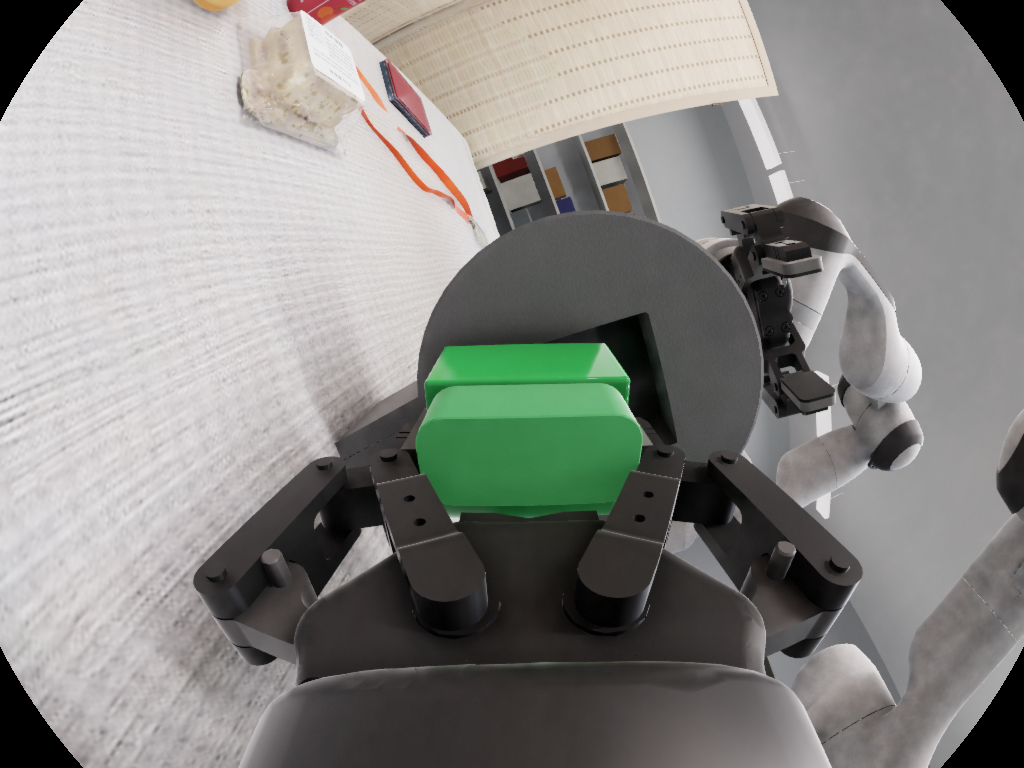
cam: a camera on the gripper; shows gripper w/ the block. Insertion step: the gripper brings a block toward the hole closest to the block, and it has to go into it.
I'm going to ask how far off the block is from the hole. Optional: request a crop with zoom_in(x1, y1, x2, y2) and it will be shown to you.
zoom_in(200, 130, 710, 640)
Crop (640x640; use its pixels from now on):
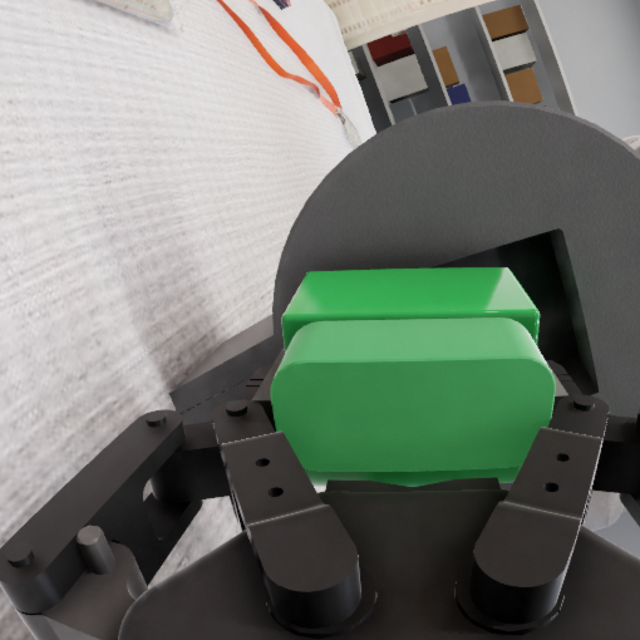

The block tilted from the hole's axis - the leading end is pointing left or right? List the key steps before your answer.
Leading end at (410, 362)
50 mm back along its center line: (413, 455)
If it were straight, that would be at (391, 449)
The difference has a component of 22.0 px right
At about 4.17 px/mm, that's 22.0 / 4.17 = 5.3 mm
Its back end leans asin(5.3 / 50) = 6° that way, so its leading end points left
Answer: Left

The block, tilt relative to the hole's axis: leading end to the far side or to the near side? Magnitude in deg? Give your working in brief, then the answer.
If it were straight, the block would be seen about 25° from end-on
It's seen about 27° from end-on
Its back end leans 27 - 25 = 2° to the far side, so its leading end points to the near side
Answer: 2° to the near side

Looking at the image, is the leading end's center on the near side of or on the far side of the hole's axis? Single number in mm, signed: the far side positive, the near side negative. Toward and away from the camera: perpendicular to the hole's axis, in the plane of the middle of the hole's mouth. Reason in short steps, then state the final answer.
Leading end at (410, 362), hole at (496, 341)
Gap along the axis ≈ 15.2 mm
Pushed straight in, it lands at (413, 344)
Its miss has a component of 3.2 px to the far side
Scale that way ≈ 2.61 px/mm
Offset = 3.2 / 2.61 = 1.2 mm
Answer: 1.2

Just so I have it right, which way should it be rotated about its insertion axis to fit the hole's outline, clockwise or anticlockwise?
Anticlockwise

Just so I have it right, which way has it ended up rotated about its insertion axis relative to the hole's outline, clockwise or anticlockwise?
Clockwise

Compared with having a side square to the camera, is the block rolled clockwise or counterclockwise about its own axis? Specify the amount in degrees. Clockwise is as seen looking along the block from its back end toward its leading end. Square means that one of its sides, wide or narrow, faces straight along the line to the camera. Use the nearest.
2° clockwise

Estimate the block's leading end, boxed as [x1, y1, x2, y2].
[305, 267, 510, 441]

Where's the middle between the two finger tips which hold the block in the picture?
(409, 378)

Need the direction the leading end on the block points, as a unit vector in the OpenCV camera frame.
[0.01, -0.37, 0.93]

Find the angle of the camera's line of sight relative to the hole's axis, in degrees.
23

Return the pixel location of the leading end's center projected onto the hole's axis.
(500, 359)
